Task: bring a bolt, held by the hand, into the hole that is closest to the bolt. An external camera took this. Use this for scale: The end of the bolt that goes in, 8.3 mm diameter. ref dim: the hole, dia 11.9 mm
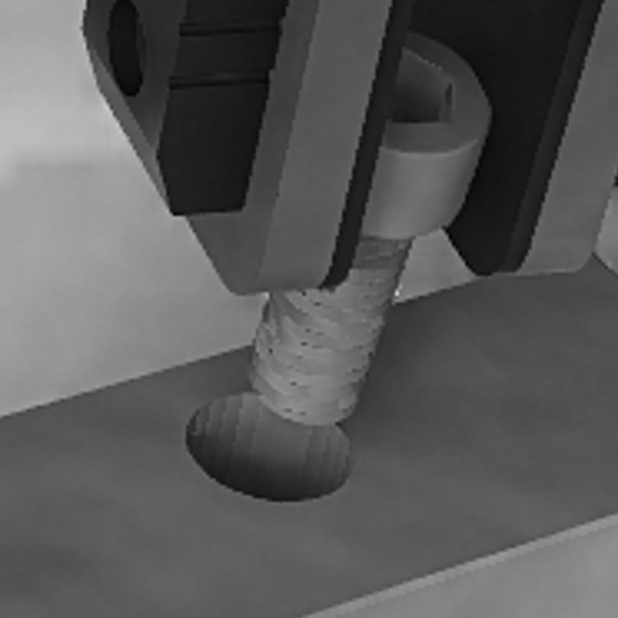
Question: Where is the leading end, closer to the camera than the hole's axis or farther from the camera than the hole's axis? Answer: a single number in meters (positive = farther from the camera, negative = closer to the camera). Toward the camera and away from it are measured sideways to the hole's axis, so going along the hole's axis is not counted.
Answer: 0.0036
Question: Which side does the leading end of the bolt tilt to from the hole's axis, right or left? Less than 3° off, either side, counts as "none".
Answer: Left
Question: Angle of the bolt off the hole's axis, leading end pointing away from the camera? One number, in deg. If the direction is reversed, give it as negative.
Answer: 6
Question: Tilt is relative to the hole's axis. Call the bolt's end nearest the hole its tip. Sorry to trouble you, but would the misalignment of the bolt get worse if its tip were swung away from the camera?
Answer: Yes
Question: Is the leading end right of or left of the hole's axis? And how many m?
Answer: Right, 0.0012 m
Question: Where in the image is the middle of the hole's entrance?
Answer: (270, 447)
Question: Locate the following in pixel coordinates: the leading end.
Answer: (301, 383)
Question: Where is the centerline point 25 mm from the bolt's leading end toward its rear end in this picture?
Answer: (387, 122)
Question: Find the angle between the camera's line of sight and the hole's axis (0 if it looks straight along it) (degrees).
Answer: 52°
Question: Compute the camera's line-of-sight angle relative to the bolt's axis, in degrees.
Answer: 47°
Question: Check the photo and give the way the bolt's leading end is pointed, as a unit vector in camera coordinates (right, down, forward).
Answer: [-0.31, 0.63, 0.71]
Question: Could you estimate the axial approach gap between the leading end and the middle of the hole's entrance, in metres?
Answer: 0.0034 m
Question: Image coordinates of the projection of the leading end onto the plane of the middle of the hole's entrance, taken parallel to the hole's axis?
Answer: (293, 420)
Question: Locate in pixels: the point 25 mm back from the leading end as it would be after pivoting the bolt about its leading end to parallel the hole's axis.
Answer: (365, 93)
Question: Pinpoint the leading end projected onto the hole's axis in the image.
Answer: (278, 410)
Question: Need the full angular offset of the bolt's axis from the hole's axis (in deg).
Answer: 7°
